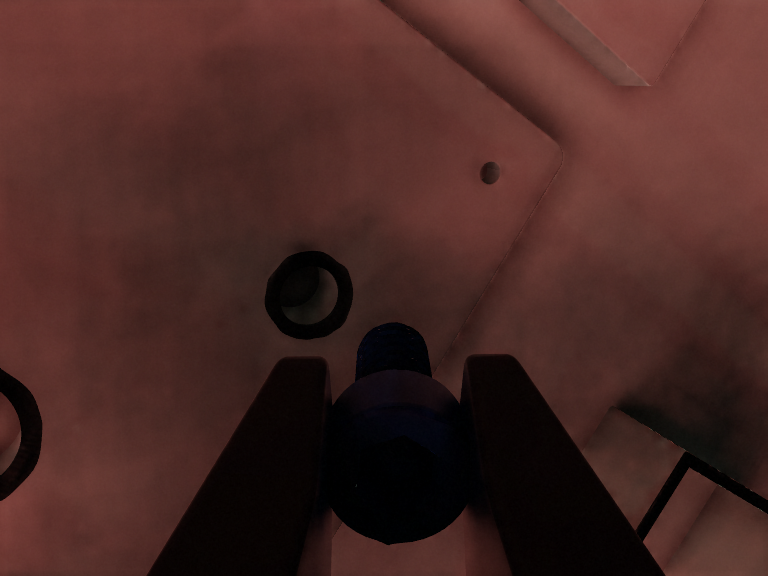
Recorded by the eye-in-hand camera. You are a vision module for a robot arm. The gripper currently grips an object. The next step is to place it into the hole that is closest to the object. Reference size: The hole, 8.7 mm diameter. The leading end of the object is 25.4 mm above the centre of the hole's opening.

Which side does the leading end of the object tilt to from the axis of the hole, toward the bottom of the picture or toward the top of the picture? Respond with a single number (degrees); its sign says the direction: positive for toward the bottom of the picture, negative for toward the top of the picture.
0
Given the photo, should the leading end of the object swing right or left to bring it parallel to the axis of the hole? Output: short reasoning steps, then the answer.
Leading end at [392, 354]
20 mm back along its center line: [396, 433]
If it were straight, that would be at [474, 424]
The difference has a component of 72.9 px left
At about 10.19 px/mm, that's 72.9 / 10.19 = 7.2 mm
Its back end leans asin(7.2 / 20) = 21° that way, so its leading end points right
=> left
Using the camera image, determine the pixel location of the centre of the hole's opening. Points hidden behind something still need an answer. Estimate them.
[310, 296]
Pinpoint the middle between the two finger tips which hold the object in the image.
[383, 391]
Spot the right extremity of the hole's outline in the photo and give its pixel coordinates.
[339, 293]
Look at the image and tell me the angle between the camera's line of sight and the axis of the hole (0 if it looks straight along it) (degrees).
22°
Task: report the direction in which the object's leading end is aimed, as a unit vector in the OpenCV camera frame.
[-0.01, -0.27, 0.96]
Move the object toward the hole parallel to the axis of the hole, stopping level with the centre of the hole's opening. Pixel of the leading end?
[326, 297]
